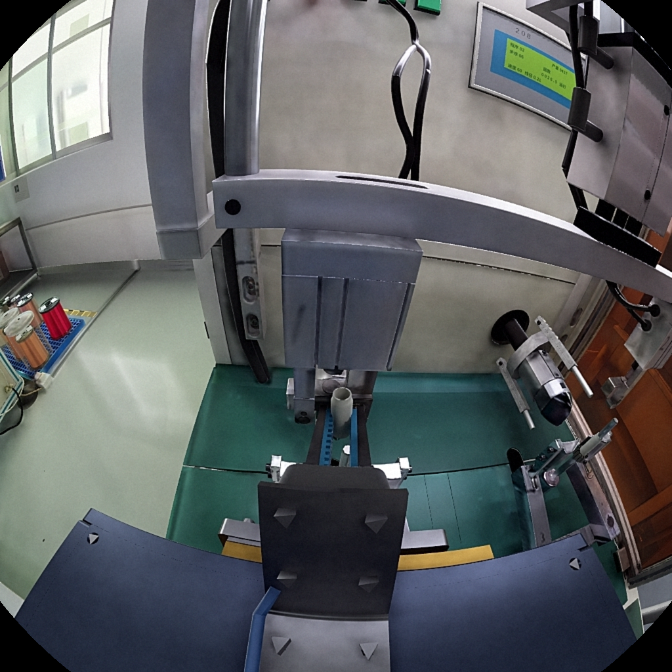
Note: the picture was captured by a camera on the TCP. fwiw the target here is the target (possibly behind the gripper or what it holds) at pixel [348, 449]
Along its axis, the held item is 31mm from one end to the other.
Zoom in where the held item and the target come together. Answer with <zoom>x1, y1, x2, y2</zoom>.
<zoom>300, 370, 400, 470</zoom>
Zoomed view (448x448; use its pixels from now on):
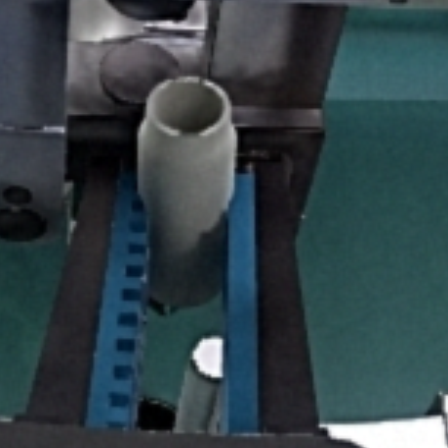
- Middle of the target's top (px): (216, 356)
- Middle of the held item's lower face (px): (182, 275)
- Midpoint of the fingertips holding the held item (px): (185, 221)
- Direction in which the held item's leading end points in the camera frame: [-0.01, 0.83, 0.56]
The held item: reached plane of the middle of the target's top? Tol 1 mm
No
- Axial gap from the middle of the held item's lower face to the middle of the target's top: 21 mm
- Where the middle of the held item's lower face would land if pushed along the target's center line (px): (169, 351)
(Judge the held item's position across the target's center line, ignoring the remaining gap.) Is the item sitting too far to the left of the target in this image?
Yes
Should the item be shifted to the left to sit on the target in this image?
No
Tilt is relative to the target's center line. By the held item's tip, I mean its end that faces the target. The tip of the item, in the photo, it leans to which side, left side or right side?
right
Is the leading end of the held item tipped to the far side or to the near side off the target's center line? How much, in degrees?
5° to the near side
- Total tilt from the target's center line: 7°
